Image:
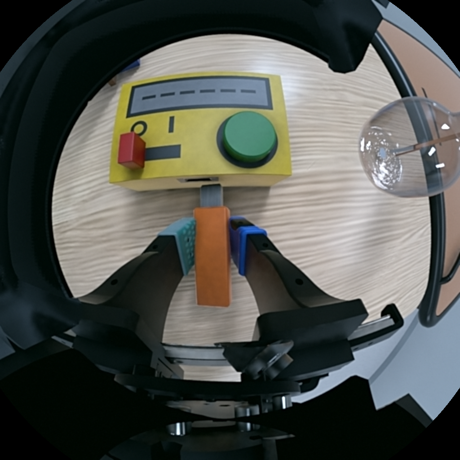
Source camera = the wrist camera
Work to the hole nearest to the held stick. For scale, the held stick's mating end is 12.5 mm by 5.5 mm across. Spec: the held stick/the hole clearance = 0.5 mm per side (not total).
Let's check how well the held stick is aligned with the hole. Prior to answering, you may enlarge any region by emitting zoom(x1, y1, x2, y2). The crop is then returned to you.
zoom(150, 150, 260, 260)
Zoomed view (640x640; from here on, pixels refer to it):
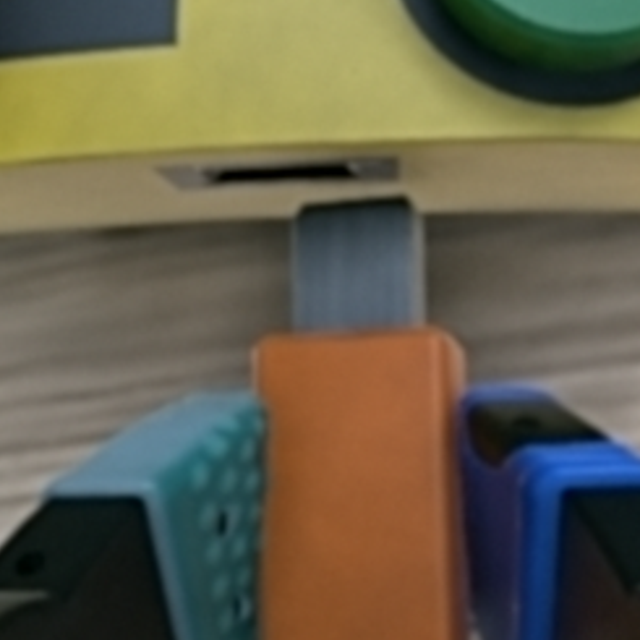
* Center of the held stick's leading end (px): (358, 202)
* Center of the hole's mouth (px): (281, 173)
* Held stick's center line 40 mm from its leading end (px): (363, 595)
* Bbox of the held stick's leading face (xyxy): [292, 190, 423, 214]
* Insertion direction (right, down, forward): [-0.03, -1.00, -0.08]
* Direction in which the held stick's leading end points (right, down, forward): [-0.02, -1.00, 0.04]
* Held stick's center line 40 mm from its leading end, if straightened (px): (369, 588)
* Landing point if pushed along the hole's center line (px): (357, 174)
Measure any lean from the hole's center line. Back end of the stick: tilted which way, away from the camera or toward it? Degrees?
Toward the camera, 7°
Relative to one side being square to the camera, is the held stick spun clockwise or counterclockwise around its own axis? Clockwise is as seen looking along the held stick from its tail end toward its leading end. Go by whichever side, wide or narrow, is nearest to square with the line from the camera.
Counterclockwise
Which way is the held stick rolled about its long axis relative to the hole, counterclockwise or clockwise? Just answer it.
Counterclockwise
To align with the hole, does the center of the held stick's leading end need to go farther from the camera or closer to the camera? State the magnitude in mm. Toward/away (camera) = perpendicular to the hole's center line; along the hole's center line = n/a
Closer, 1.4 mm
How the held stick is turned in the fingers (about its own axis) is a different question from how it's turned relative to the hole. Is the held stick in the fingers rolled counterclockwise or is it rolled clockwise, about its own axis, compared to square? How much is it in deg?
Counterclockwise, 12 deg
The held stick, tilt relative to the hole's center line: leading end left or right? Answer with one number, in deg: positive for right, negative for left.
1
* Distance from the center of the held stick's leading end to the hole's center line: 7.9 mm
